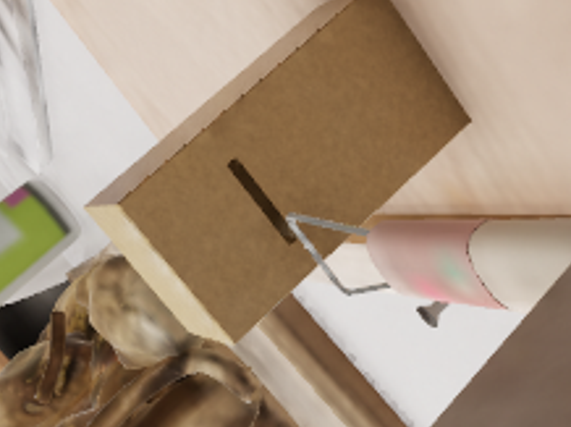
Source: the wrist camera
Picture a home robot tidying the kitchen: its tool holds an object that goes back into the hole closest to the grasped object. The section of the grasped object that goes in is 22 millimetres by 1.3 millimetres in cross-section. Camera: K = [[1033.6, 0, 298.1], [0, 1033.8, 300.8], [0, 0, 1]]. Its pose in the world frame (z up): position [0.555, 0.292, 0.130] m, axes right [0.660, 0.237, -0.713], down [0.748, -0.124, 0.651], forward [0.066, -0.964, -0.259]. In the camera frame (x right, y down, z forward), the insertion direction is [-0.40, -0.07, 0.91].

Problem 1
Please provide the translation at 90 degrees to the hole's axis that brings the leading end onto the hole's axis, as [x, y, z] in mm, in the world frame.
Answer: [-9.9, 2.6, -5.0]
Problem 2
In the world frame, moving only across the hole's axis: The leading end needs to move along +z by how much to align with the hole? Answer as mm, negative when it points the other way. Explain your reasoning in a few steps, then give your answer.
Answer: Move down in the image ≈ -11.1 mm, along [0.74, -0.20, 0.65]
Move farther from the camera ≈ -2.8 mm, along [0.62, -0.17, -0.76]
z: -11.1 × 0.65 + -2.8 × -0.76 = -5.1 mm
Answer: -5.1
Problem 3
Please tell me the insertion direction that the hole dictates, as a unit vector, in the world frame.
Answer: [-0.26, -0.97, 0.00]
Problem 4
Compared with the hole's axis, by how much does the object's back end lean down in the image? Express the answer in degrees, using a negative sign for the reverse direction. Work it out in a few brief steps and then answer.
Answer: Leading end at [314, 254]
50 mm back along its center line: [442, 261]
If it were straight, that would be at [440, 264]
The difference has a component of 2.4 px up in the image
At about 6.12 px/mm, that's 2.4 / 6.12 = 0.4 mm
Its back end leans asin(0.4 / 50) = 0° that way
Answer: 0
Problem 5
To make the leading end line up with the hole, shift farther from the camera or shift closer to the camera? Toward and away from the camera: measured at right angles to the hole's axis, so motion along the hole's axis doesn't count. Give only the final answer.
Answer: closer
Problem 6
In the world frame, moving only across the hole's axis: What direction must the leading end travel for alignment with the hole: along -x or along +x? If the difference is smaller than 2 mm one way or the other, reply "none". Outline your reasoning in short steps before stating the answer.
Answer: Move down in the image ≈ -11.1 mm, along [0.74, -0.20, 0.65]
Move farther from the camera ≈ -2.8 mm, along [0.62, -0.17, -0.76]
x: -11.1 × 0.74 + -2.8 × 0.62 = -10.0 mm
Answer: -x
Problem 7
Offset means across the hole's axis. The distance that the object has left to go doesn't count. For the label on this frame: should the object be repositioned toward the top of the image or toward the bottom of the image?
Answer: Top
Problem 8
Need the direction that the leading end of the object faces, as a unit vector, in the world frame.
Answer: [-0.26, -0.97, 0.01]
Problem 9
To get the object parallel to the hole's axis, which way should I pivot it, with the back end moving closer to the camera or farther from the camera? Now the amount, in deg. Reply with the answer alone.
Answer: 1° closer
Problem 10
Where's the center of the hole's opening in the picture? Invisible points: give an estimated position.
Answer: [263, 202]
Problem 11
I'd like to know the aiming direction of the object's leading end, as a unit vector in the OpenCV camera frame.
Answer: [-0.41, -0.07, 0.91]
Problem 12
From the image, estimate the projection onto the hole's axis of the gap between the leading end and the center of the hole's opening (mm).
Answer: 22.1
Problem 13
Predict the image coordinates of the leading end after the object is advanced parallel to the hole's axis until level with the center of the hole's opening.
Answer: [273, 251]
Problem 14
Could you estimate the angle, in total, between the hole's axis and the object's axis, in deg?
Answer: 1
